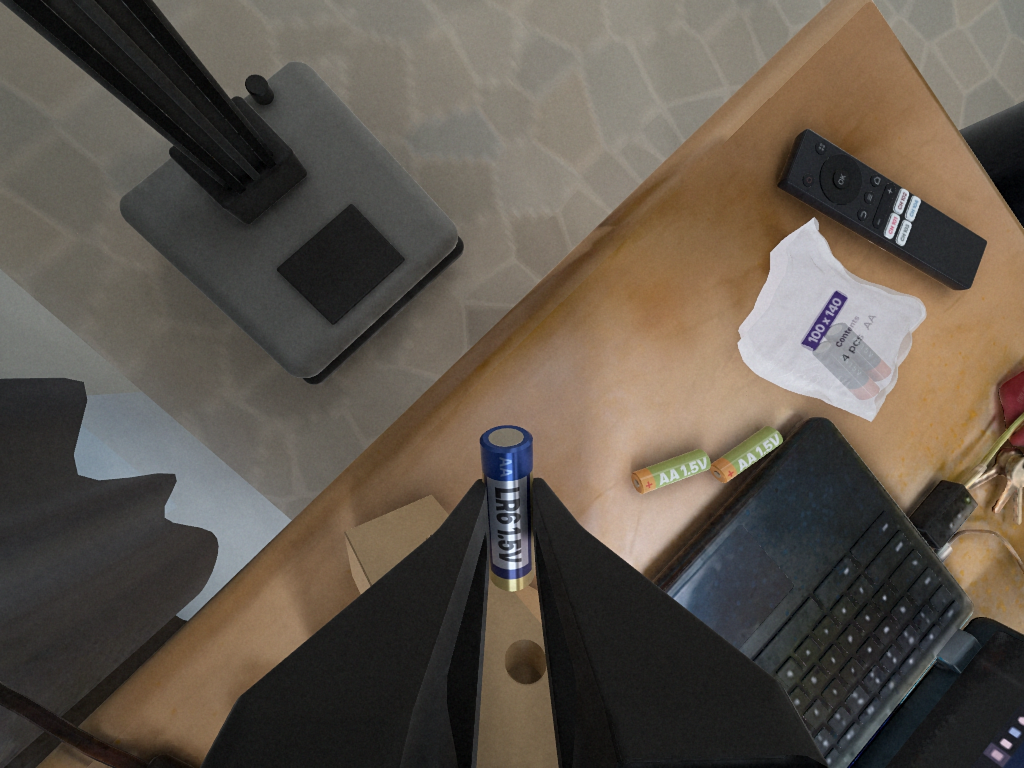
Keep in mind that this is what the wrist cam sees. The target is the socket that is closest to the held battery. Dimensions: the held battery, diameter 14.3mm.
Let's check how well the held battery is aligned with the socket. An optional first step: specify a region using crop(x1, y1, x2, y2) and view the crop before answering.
crop(330, 378, 720, 768)
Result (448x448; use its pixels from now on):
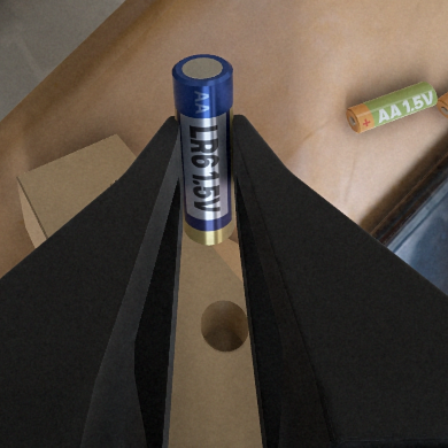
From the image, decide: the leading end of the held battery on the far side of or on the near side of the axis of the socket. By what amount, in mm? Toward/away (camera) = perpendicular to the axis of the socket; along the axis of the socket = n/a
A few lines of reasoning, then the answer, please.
Leading end at [209, 225], socket at [224, 324]
Gap along the axis ≈ 41.1 mm
Pushed straight in, it lands at [204, 318]
Its miss has a component of 4.5 px to the far side
Scale that way ≈ 3.36 px/mm
Offset = 4.5 / 3.36 = 1.3 mm
=> far side, 1.3 mm
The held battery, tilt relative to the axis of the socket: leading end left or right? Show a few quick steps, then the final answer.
Leading end at [209, 225]
50 mm back along its center line: [202, 69]
If it were straight, that would be at [216, 71]
The difference has a component of 14.6 px left
At about 4.28 px/mm, that's 14.6 / 4.28 = 3.4 mm
Its back end leans asin(3.4 / 50) = 4° that way, so its leading end points right
=> right
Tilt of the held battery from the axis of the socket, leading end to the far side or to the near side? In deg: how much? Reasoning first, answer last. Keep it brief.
Leading end at [209, 225]
50 mm back along its center line: [202, 69]
If it were straight, that would be at [216, 71]
The difference has a component of 2.2 px to the far side
At about 2.31 px/mm, that's 2.2 / 2.31 = 1.0 mm
Its back end leans asin(1.0 / 50) = 1° that way, so its leading end points to the near side
=> near side, 1°
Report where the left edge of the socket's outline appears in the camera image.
[200, 322]
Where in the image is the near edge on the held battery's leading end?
[207, 248]
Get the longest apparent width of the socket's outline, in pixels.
52 px
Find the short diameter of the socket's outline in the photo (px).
48 px
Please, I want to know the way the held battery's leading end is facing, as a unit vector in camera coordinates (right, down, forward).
[0.03, 0.92, 0.38]
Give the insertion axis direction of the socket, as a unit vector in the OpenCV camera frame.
[-0.03, 0.91, 0.41]
